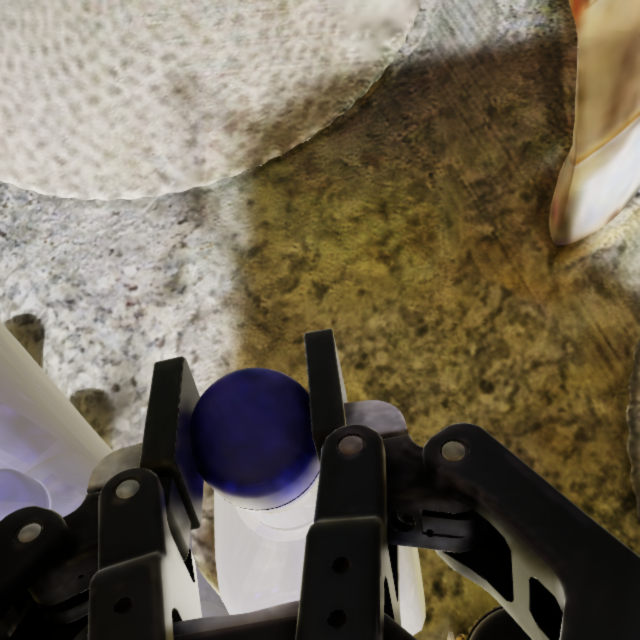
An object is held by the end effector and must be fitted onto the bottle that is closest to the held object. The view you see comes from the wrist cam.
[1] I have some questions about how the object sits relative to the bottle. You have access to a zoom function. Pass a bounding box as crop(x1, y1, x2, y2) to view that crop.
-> crop(160, 360, 370, 570)
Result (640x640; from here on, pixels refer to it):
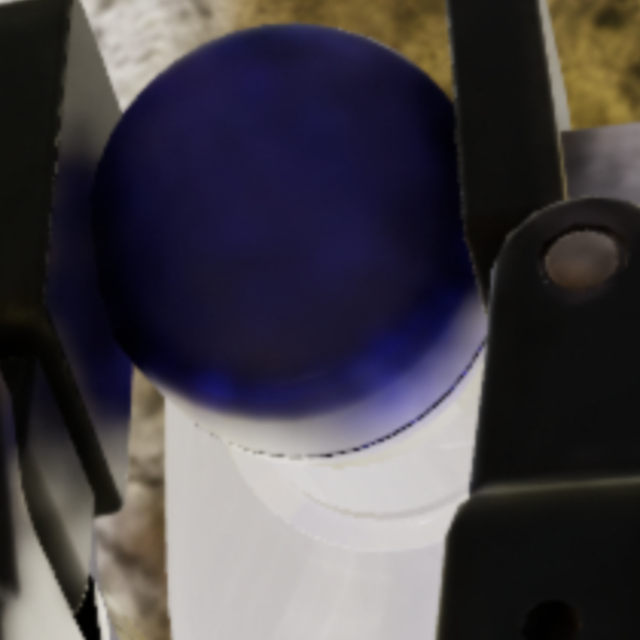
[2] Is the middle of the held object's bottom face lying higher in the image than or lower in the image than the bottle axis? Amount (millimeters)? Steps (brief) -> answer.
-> Lower end at (321, 270), bottle at (348, 307)
Gap along the axis ≈ 5.0 mm
Pushed straight on, it lands at (334, 288)
Its miss has a component of 19.7 px up in the image
Scale that way ≈ 11.84 px/mm
Offset = 19.7 / 11.84 = 1.7 mm
So: higher, 1.7 mm
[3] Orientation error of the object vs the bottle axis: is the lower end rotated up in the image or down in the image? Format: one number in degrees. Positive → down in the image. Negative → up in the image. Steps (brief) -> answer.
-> Lower end at (321, 270)
20 mm back along its center line: (272, 205)
If it were straight, that would be at (264, 190)
The difference has a component of 15.3 px down in the image
At about 13.14 px/mm, that's 15.3 / 13.14 = 1.2 mm
Its top leans asin(1.2 / 20) = 3° that way, so its lower end points up in the image
So: -3
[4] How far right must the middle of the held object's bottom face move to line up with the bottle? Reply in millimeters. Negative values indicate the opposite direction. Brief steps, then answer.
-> Lower end at (321, 270), bottle at (348, 307)
Gap along the axis ≈ 5.0 mm
Pushed straight on, it lands at (334, 288)
Its miss has a component of 14.6 px left
Scale that way ≈ 11.9 px/mm
Offset = 14.6 / 11.9 = 1.2 mm
So: +1.2
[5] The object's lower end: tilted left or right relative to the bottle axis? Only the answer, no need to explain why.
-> left
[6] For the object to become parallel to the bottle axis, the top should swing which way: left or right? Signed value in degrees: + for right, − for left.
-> -2
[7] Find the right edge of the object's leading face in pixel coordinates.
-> (512, 263)
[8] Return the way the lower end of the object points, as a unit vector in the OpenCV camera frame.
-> [0.11, 0.40, 0.91]
